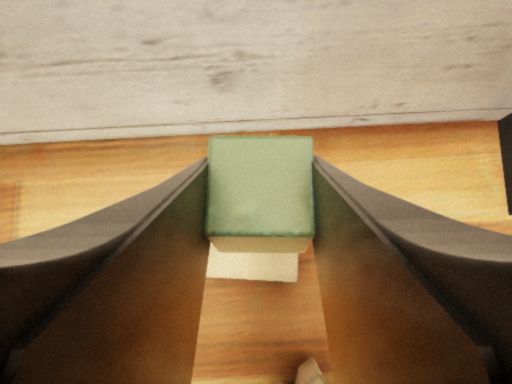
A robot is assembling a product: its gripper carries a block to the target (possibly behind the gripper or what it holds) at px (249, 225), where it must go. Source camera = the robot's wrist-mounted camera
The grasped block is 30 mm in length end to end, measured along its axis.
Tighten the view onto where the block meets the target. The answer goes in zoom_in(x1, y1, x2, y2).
zoom_in(150, 110, 390, 350)
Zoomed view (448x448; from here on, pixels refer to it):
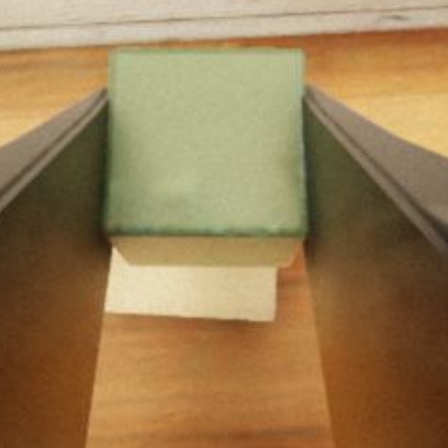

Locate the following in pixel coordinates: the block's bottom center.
(209, 188)

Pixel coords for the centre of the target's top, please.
(186, 216)

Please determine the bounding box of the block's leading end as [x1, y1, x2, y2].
[126, 113, 291, 269]

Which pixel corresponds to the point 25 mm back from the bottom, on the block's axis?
(207, 147)

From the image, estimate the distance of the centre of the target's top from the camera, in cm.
16.3 cm

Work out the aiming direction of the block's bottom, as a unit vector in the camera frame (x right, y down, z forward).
[0.03, 0.29, 0.96]

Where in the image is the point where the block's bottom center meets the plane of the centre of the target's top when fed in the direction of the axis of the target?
(210, 205)

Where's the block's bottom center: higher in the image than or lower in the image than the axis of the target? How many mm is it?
higher, 2.4 mm

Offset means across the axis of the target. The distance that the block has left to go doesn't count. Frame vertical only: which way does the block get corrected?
Toward the bottom

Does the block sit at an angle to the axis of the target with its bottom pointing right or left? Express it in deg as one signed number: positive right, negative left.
+1

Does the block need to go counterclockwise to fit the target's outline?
No

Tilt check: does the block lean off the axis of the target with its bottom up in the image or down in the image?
down

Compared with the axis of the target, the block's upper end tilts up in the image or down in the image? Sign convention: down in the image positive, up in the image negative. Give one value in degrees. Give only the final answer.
-7
